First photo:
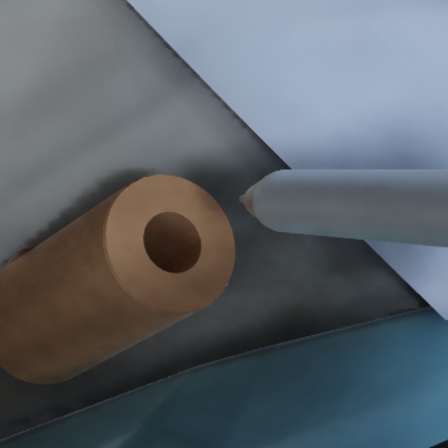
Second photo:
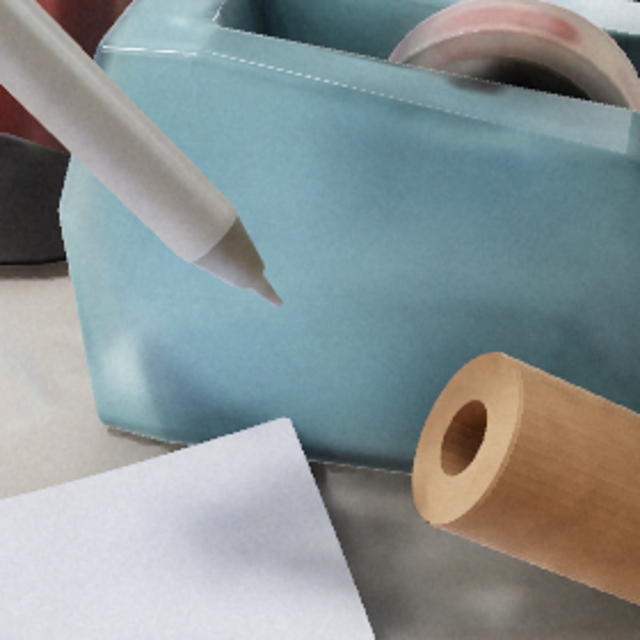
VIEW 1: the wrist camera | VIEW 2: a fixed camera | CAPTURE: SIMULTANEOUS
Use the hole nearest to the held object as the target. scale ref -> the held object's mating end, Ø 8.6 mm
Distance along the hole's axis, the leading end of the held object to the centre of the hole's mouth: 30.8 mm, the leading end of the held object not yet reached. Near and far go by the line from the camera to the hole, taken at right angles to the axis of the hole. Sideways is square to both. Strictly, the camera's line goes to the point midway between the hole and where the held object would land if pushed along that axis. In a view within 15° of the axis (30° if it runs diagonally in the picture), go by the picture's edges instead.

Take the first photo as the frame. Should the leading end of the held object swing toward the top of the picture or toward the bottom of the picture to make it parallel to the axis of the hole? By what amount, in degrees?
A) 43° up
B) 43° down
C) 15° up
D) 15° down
D
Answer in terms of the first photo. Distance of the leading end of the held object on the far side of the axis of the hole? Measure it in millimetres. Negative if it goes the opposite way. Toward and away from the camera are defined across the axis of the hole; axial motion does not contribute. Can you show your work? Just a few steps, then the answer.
The first photo: leading end at [241, 198], hole at [172, 242]
The second photo: leading end at [280, 305], hole at [463, 438]
Let g be the gap along the axis, d the offset away from the first photo's camera, and s the offset downward in the first photo
s ≈ -0.3 mm
In the first photo it looks 10.9 mm out along the axis: 0.56 g + 0.83 d = 10.9
In the second photo it looks 24.8 mm out along the axis: 0.88 g + 0.29 d + 0.37 s = 24.8
Solving: g = 30.8 mm, d = -7.7 mm
Final answer: -7.7
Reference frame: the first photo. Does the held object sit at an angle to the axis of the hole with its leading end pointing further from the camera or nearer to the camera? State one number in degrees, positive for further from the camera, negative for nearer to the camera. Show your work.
Leading end at [241, 198]
30 mm back along its center line: [351, 204]
If it were straight, that would be at [367, 123]
The difference has a component of 45.2 px nearer to the camera
At about 5.97 px/mm, that's 45.2 / 5.97 = 7.6 mm
Its tail end leans asin(7.6 / 30) = 15° that way, so its leading end points further from the camera
Final answer: 15
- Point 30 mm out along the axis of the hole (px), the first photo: [277, 179]
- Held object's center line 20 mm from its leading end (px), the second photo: [154, 179]
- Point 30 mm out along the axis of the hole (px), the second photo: [252, 350]
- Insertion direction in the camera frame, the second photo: [0.85, 0.33, 0.40]
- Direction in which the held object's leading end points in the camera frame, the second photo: [0.68, 0.64, 0.36]
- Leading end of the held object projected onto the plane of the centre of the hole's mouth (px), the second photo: [500, 400]
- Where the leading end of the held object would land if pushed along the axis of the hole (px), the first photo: [133, 263]
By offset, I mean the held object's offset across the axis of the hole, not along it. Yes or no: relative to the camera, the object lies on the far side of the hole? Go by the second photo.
No
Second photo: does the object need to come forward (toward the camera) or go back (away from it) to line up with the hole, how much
back, 5.0 mm
